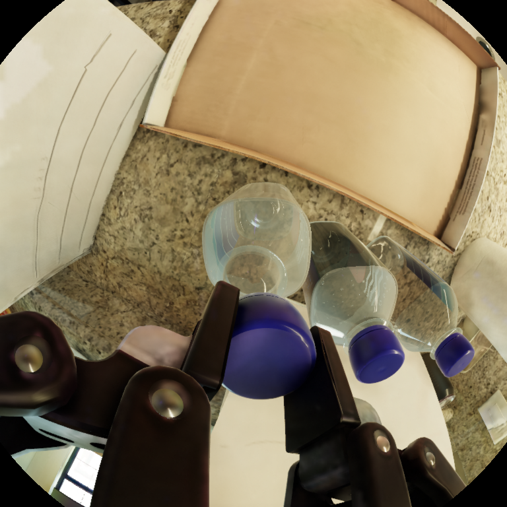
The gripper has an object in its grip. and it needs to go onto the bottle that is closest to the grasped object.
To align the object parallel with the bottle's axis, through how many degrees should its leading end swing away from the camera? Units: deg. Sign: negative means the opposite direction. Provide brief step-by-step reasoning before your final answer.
If it were straight, the object would be seen about 43° from end-on
It's seen about 30° from end-on
Its back end leans 43 - 30 = 13° nearer to the camera, so its leading end points further from the camera
Final answer: -13
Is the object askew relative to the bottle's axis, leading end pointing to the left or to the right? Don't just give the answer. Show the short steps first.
Leading end at (260, 328)
20 mm back along its center line: (263, 364)
If it were straight, that would be at (256, 374)
The difference has a component of 5.3 px to the right
At about 3.61 px/mm, that's 5.3 / 3.61 = 1.5 mm
Its back end leans asin(1.5 / 20) = 4° that way, so its leading end points to the left
Final answer: Left
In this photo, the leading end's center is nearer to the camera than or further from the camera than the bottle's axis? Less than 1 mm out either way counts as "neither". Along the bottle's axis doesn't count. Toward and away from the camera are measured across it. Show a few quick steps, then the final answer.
Leading end at (260, 328), bottle at (246, 303)
Gap along the axis ≈ 10.8 mm
Pushed straight on, it lands at (262, 310)
Its miss has a component of 5.1 px further from the camera
Scale that way ≈ 2.03 px/mm
Offset = 5.1 / 2.03 = 2.5 mm
Final answer: Further
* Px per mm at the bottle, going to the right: 2.6
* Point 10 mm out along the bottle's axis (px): (243, 319)
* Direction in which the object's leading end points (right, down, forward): [-0.01, -0.18, 0.98]
